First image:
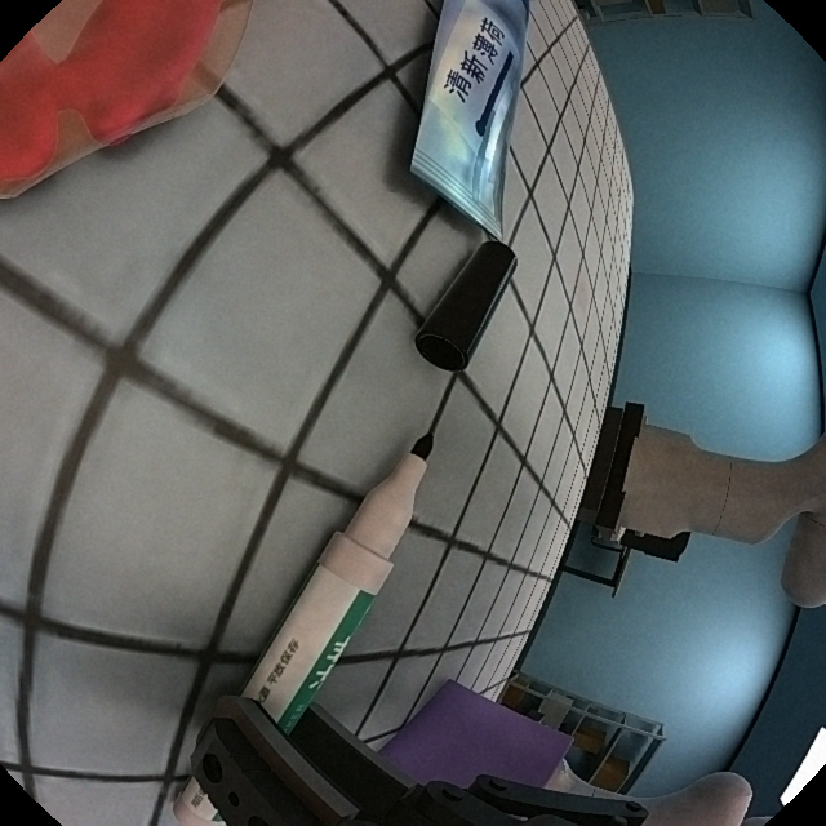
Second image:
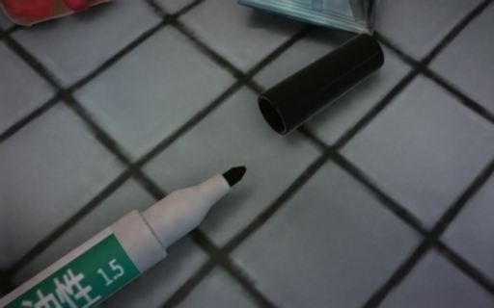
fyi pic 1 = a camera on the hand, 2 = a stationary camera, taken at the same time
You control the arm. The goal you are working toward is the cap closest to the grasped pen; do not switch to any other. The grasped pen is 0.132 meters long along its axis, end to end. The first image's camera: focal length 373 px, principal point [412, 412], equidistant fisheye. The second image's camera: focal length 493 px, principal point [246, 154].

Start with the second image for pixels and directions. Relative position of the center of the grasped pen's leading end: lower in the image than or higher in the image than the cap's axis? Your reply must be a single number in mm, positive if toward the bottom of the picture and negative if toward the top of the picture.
8.6

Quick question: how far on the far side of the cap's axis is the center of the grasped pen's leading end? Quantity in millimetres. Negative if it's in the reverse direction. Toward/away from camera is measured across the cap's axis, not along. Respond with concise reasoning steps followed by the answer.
The second image: leading end at [245, 167], cap at [271, 115]
The first image: leading end at [430, 434], cap at [440, 353]
Let g be the gap along the axis, d the offset away from the second image's camera, and s the offset downward in the second image
s ≈ 8.6 mm
In the second image it looks 14.5 mm out along the axis: 0.94 g + 0.35 d - 0.01 s = 14.5
In the first image it looks 8.1 mm across the axis (right is positive): -0.94 d + 0.35 s = 8.1
Solving: g = 17.5 mm, d = -5.4 mm
Answer: -5.4

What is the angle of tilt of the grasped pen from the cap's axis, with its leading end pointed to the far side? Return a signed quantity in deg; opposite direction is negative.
-1

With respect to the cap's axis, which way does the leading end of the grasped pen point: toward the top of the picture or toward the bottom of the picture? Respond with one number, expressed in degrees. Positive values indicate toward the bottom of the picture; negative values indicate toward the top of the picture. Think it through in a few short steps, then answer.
Leading end at [245, 167]
50 mm back along its center line: [91, 273]
If it were straight, that would be at [90, 273]
The difference has a component of 1.2 px toward the bottom of the picture
At about 3.85 px/mm, that's 1.2 / 3.85 = 0.3 mm
Its back end leans asin(0.3 / 50) = 0° that way
Answer: 0
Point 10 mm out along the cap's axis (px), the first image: [422, 384]
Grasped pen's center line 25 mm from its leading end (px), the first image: [379, 524]
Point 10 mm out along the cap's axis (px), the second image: [245, 132]
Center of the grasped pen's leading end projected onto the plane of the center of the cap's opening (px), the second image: [292, 135]
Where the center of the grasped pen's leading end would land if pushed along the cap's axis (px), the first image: [460, 379]
